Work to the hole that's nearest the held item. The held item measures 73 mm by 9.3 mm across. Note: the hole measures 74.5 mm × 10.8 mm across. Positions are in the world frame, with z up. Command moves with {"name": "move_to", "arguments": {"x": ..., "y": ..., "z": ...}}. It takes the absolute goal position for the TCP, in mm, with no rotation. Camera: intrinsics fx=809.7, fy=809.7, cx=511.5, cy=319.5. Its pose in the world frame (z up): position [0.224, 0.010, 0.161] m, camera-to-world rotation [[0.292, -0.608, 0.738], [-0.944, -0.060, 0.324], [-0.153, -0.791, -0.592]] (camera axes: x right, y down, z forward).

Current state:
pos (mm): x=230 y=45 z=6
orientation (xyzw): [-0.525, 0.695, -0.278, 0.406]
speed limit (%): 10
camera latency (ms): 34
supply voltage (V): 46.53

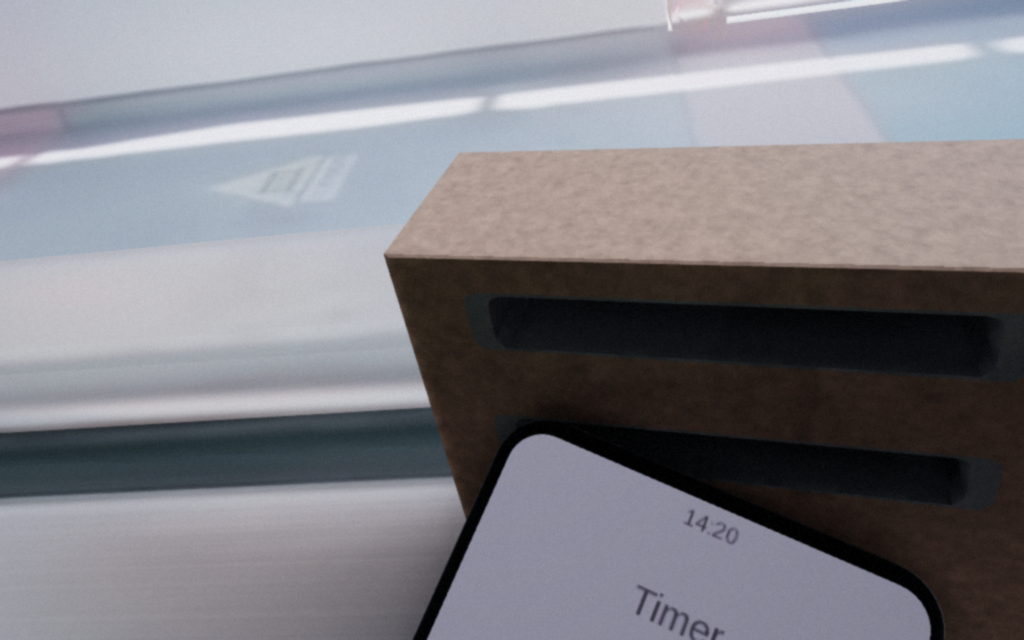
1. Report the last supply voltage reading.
46.53 V
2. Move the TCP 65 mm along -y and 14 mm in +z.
{"name": "move_to", "arguments": {"x": 230, "y": -20, "z": 20}}
